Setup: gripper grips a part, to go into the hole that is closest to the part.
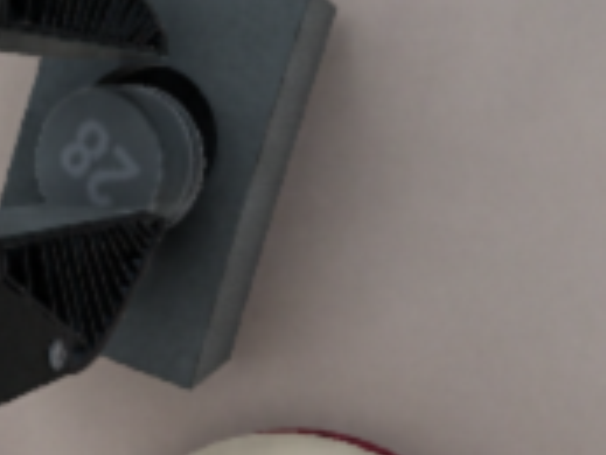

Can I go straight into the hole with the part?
No. Tilt the part's back end 9 degrees nearer to the camera, pivoting on its leading end. Shift the part 4.3 mm toward the top of the picture. Then guide it straight in.
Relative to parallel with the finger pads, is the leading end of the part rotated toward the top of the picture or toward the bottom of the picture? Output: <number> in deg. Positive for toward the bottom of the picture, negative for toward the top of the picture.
0
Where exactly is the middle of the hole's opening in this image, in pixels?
(143, 139)
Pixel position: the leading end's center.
(138, 160)
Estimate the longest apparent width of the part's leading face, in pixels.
149 px
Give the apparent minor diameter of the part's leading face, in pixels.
129 px
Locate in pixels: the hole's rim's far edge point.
(72, 138)
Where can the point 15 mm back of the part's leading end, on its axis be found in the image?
(101, 162)
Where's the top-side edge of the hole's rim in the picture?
(144, 62)
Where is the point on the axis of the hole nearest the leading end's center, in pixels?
(137, 139)
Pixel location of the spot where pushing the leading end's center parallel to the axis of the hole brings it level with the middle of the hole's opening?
(144, 160)
